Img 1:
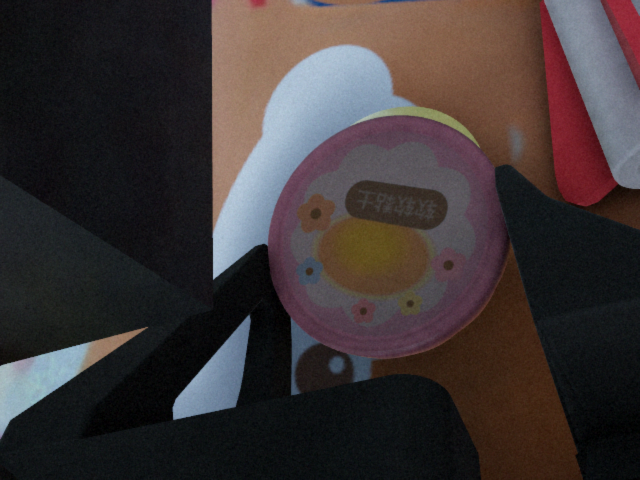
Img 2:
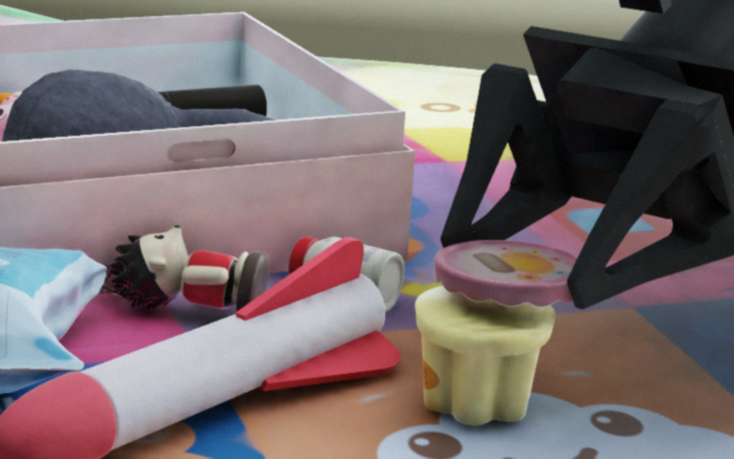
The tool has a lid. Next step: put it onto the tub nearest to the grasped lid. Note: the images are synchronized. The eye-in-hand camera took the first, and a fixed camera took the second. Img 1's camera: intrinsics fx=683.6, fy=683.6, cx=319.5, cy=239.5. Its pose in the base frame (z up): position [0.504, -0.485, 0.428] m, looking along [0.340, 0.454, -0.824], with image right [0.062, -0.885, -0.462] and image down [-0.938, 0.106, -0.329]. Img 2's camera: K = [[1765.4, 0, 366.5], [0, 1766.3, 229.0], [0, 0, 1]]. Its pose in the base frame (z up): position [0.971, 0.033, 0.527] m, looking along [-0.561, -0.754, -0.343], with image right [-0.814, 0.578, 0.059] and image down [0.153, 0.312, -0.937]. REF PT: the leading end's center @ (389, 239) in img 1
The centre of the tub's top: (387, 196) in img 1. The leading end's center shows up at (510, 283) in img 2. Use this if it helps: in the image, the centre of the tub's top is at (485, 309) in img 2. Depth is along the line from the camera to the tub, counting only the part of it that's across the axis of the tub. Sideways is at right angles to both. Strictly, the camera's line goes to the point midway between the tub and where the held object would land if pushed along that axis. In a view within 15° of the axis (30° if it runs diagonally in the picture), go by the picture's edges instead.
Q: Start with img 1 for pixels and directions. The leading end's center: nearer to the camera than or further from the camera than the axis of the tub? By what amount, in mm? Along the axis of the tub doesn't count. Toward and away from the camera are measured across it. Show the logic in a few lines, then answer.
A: Img 1: leading end at (389, 239), tub at (387, 196)
Img 2: leading end at (510, 283), tub at (485, 309)
Let g be the gap along the axis, d the offset away from img 1's camera, and s the offset downward in img 1
s ≈ 7.3 mm
In img 1 it looks -7.6 mm out along the axis: 0.54 g + 0.84 d - 0.03 s = -7.6
In img 2 it looks 10.6 mm out along the axis: 0.92 g - 0.38 d - 0.03 s = 10.6
Solving: g = 6.4 mm, d = -12.9 mm
So: 12.9 mm nearer

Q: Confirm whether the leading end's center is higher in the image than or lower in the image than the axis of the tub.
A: lower

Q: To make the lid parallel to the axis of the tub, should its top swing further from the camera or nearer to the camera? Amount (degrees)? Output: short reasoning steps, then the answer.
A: If it were straight, the lid would be seen about 30° from end-on
It's seen about 26° from end-on
Its top leans 30 - 26 = 4° nearer to the camera, so its leading end points further from the camera
So: 4° further

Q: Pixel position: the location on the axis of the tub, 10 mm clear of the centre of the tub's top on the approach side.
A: (372, 181)

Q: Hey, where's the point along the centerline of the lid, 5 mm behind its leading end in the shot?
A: (382, 233)

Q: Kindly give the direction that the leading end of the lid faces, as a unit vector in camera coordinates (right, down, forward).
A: [0.41, 0.30, 0.86]

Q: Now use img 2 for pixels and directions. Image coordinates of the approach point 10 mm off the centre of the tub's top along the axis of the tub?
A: (487, 284)

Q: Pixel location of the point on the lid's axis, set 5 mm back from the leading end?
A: (511, 270)

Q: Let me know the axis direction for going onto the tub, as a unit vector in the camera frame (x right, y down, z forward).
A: [-0.06, 0.94, 0.34]

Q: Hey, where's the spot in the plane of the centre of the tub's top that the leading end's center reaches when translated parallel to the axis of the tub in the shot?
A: (509, 299)

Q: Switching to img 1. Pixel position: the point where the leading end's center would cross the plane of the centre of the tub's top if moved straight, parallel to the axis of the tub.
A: (399, 248)
